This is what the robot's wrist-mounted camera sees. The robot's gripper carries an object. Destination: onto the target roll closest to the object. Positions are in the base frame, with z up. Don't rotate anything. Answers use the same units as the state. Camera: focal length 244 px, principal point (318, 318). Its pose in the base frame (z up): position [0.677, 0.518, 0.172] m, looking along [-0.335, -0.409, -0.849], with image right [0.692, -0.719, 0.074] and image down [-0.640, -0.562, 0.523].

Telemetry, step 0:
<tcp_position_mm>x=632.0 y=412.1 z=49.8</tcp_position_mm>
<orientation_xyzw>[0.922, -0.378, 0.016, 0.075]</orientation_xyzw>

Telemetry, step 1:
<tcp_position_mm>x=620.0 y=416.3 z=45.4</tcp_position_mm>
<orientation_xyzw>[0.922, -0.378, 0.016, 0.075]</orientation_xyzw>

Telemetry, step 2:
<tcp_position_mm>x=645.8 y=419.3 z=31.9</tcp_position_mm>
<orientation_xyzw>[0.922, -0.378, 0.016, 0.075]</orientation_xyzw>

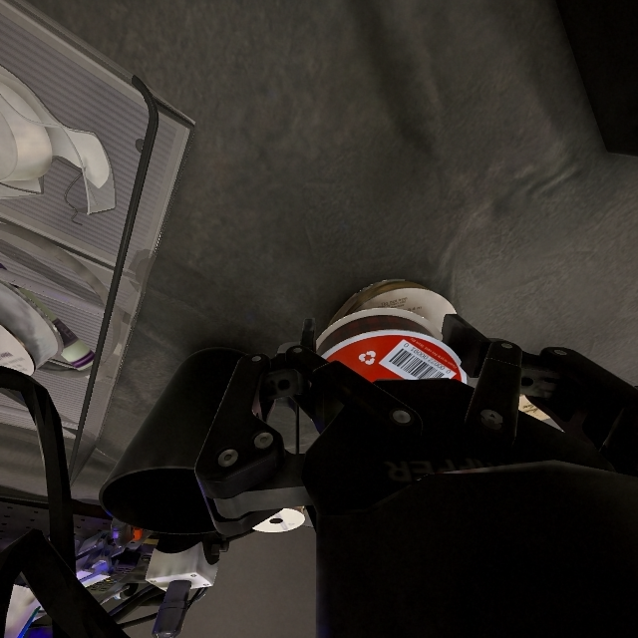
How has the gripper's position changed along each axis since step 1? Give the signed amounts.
x=25.8 y=3.0 z=-13.5

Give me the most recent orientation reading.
[0.922, -0.378, 0.016, 0.075]

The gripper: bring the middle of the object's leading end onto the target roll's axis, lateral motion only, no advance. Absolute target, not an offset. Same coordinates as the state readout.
x=651.6 y=412.3 z=31.9

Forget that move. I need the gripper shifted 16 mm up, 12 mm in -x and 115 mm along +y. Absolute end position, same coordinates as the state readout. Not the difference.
x=633.8 y=534.3 z=47.9
